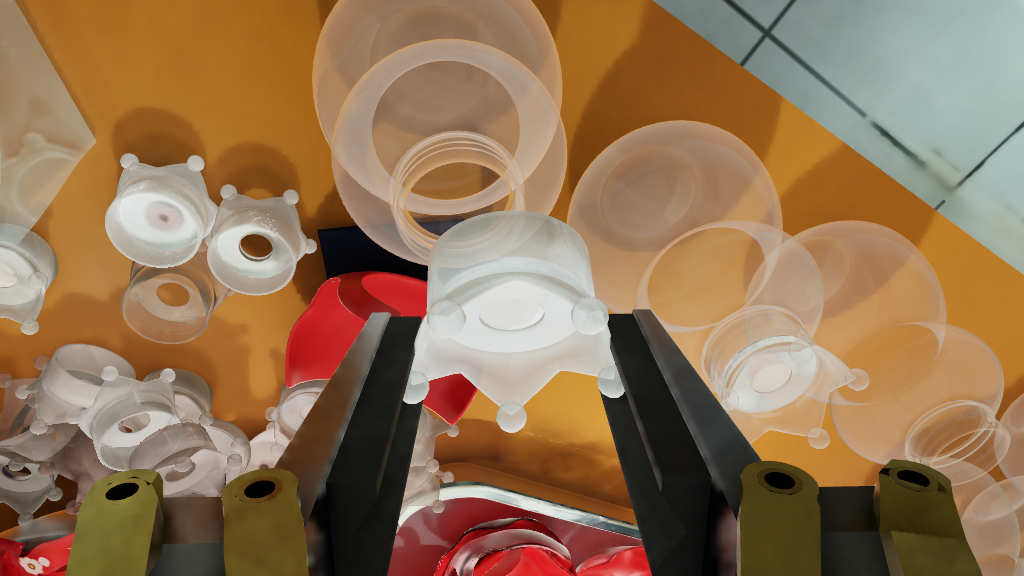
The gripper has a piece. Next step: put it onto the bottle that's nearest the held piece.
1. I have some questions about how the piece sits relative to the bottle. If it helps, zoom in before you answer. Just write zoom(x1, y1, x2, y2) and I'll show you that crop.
zoom(270, 90, 670, 490)
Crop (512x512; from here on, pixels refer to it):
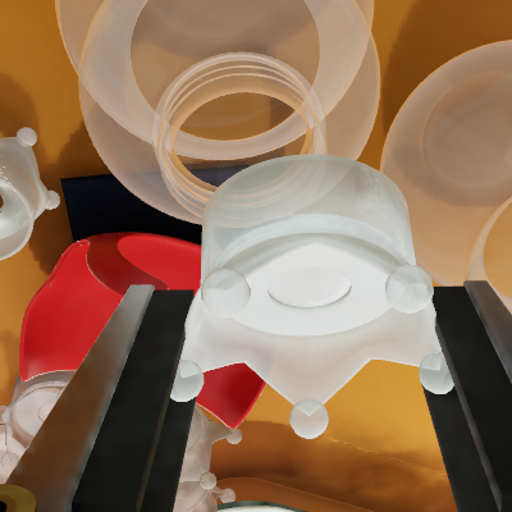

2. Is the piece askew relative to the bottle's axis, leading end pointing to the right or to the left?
Right

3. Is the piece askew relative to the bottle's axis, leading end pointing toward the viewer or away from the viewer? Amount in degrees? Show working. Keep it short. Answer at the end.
If it were straight, the piece would be seen about 33° from end-on
It's seen about 52° from end-on
Its rear end leans 52 - 33 = 19° away from the viewer, so its leading end points toward the viewer
Answer: 19° toward

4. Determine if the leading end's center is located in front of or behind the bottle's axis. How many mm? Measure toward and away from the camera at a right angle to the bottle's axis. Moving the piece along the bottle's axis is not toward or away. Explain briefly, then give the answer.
Leading end at x=305, y=223, bottle at x=245, y=161
Gap along the axis ≈ 35.5 mm
Pushed straight on, it lands at x=283, y=137
Its miss has a component of 15.3 px toward the viewer
Scale that way ≈ 4.01 px/mm
Offset = 15.3 / 4.01 = 3.8 mm
Answer: 3.8 mm in front
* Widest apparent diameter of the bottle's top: 165 px
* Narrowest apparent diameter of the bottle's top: 143 px
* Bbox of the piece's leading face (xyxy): [203, 153, 407, 281]
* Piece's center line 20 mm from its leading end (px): x=311, y=312
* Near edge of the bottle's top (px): x=228, y=85
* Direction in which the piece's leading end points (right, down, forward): [-0.05, -0.80, 0.60]
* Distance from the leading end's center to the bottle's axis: 10.0 mm
